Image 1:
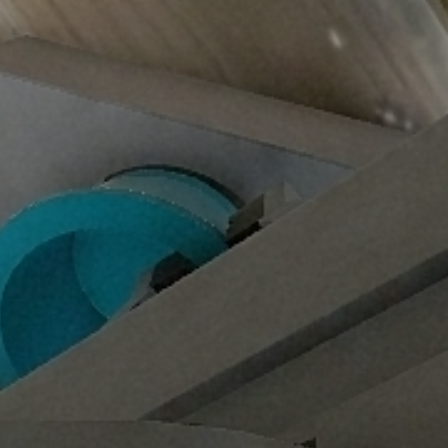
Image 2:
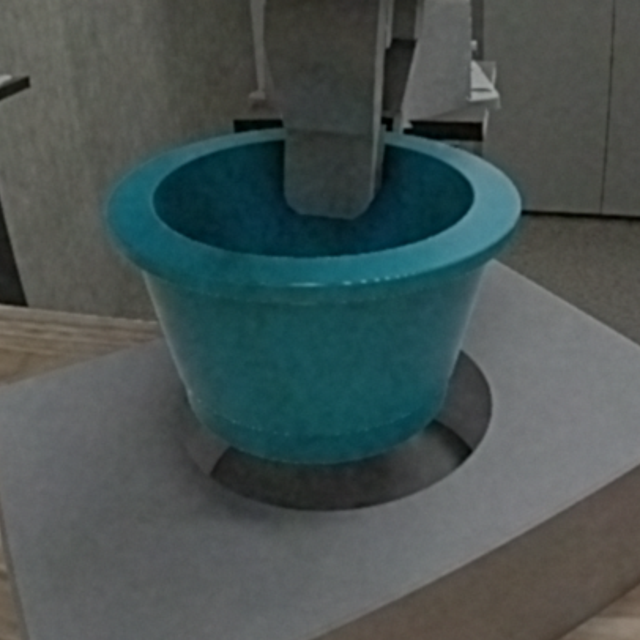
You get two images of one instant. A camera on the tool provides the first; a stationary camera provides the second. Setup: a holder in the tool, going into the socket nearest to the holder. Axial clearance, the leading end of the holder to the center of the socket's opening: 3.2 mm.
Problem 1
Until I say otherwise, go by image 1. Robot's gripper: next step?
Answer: Tilt the holder's tail end 2.5° left and 2.6° up in the image, pivoting on its leading end. Move the holder 5.3 mm down in the image. Then push it straight in.
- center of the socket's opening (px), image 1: x=165, y=273
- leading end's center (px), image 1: x=161, y=261
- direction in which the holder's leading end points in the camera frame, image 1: [0.27, -0.43, 0.86]
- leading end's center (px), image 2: x=316, y=376
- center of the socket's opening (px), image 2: x=335, y=398
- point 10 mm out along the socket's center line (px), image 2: x=331, y=359
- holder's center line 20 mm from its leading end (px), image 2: x=314, y=293
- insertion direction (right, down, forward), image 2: [0.03, 0.90, 0.44]
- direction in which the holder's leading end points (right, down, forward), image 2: [-0.03, 0.89, 0.45]
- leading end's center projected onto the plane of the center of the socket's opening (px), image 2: x=318, y=388
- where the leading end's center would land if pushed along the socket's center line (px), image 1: x=164, y=256

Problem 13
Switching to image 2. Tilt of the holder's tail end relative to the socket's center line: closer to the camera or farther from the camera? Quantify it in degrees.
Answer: 0.8° closer
